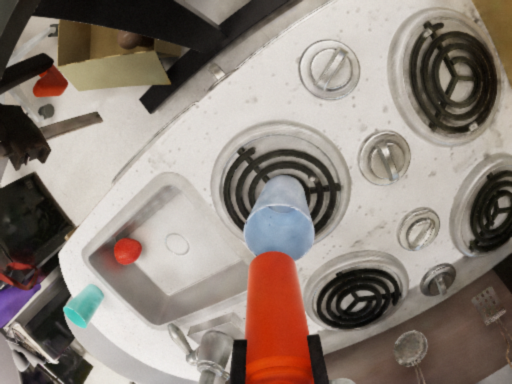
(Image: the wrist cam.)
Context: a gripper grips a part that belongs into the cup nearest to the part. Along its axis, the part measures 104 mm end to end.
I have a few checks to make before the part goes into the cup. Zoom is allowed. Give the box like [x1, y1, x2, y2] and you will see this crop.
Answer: [160, 104, 440, 384]
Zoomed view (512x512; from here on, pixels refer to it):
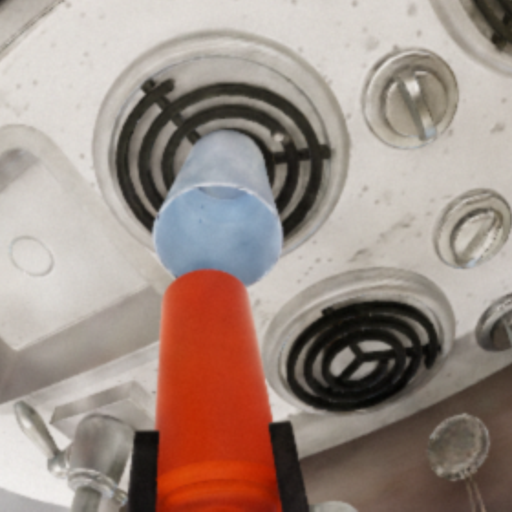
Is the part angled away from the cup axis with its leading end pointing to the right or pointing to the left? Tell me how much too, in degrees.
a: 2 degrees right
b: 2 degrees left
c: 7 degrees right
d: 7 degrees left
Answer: d
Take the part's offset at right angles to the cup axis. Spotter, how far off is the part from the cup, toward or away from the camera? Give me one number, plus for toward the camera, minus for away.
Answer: -23.2 mm
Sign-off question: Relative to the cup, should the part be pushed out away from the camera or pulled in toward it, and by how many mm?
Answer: In toward the camera, 23.2 mm
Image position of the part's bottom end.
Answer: (205, 302)
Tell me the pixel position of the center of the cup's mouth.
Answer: (217, 241)
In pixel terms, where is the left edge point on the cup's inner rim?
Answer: (155, 234)
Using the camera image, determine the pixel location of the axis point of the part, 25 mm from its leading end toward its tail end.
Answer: (208, 348)
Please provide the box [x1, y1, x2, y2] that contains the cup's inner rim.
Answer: [155, 185, 280, 290]
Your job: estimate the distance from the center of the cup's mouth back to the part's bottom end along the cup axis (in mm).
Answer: 7.7 mm
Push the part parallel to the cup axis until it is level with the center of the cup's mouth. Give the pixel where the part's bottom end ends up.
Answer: (207, 289)
